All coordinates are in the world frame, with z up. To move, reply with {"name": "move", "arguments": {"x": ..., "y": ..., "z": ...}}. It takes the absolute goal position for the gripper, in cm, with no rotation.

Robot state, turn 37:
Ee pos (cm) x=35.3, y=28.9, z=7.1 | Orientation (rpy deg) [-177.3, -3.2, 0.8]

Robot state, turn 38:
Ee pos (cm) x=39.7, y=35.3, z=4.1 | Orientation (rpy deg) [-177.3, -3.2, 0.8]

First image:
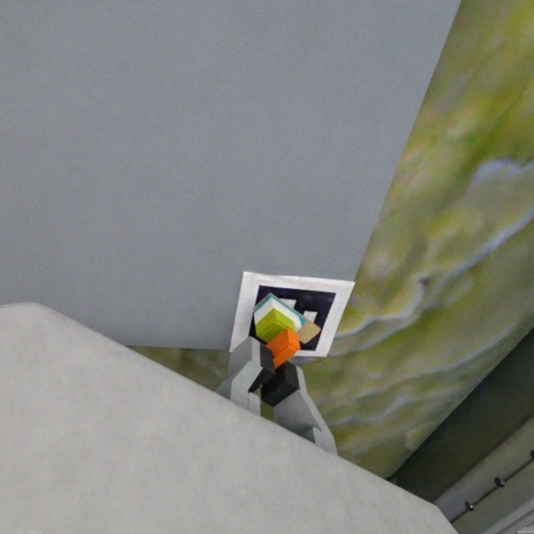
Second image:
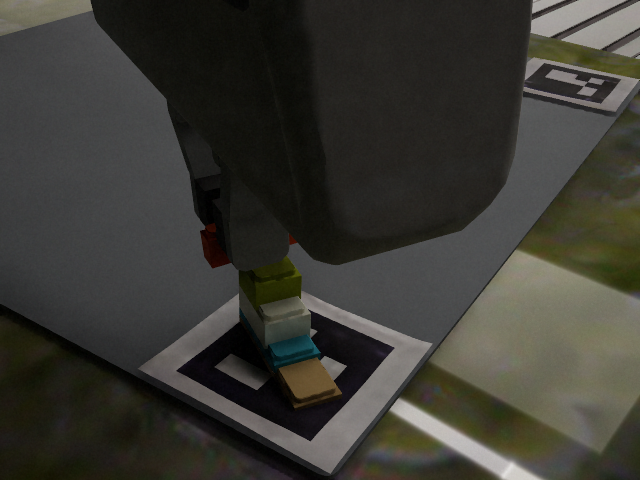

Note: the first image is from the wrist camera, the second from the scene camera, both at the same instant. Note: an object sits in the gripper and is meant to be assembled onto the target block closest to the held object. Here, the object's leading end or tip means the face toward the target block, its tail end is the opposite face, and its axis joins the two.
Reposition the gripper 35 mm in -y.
{"name": "move", "arguments": {"x": 39.7, "y": 31.8, "z": 4.1}}

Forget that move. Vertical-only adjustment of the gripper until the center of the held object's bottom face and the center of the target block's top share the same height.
{"name": "move", "arguments": {"x": 39.7, "y": 35.3, "z": 3.5}}

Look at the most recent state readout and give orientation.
[-177.3, -3.2, 0.8]
